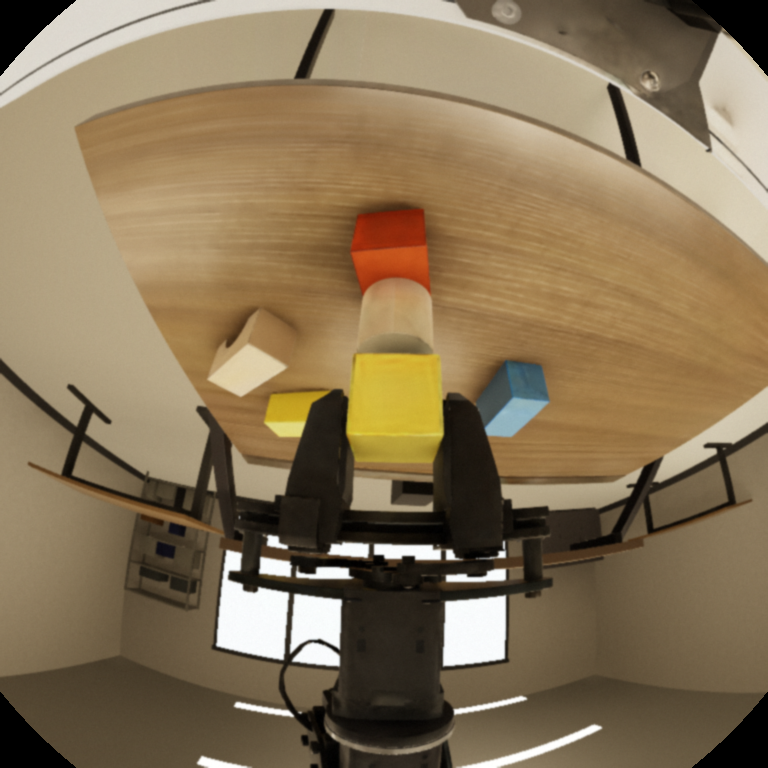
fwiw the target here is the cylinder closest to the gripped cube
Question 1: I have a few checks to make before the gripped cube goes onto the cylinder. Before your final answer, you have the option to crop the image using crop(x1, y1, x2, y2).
crop(330, 300, 500, 470)
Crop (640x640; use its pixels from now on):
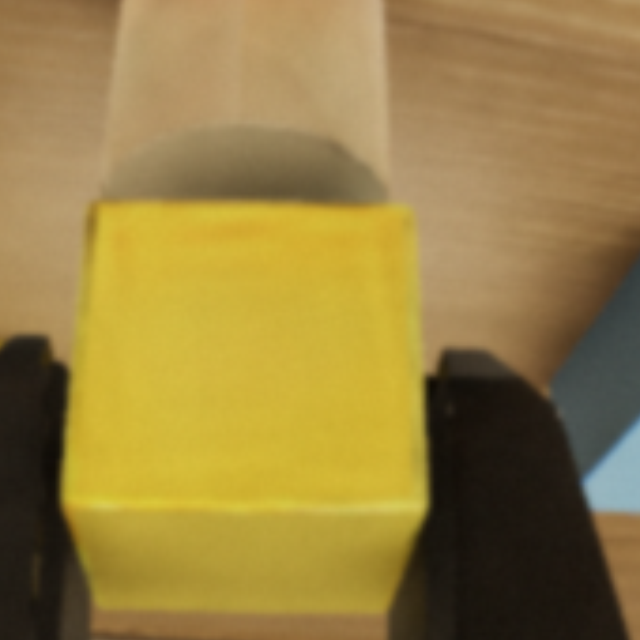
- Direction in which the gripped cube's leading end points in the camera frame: [0.03, -0.87, 0.49]
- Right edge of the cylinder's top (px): [392, 225]
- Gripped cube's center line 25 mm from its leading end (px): [245, 524]
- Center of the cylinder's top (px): [244, 219]
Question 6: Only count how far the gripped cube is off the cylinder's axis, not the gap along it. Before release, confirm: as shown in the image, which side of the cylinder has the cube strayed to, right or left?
Right
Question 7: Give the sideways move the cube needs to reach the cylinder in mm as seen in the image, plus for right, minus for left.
-0.7 mm
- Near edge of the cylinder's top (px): [247, 122]
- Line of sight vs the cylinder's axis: 54°
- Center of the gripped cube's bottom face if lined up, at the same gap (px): [242, 281]
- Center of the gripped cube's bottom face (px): [249, 282]
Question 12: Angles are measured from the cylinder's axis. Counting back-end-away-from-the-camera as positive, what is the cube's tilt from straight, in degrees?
2 degrees
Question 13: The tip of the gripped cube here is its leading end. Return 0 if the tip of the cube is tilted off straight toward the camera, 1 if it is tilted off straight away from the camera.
0
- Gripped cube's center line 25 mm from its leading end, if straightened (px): [240, 519]
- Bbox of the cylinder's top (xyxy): [98, 123, 390, 299]
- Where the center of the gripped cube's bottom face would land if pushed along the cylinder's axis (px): [251, 220]
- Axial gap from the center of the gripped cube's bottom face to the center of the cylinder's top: 7.5 mm
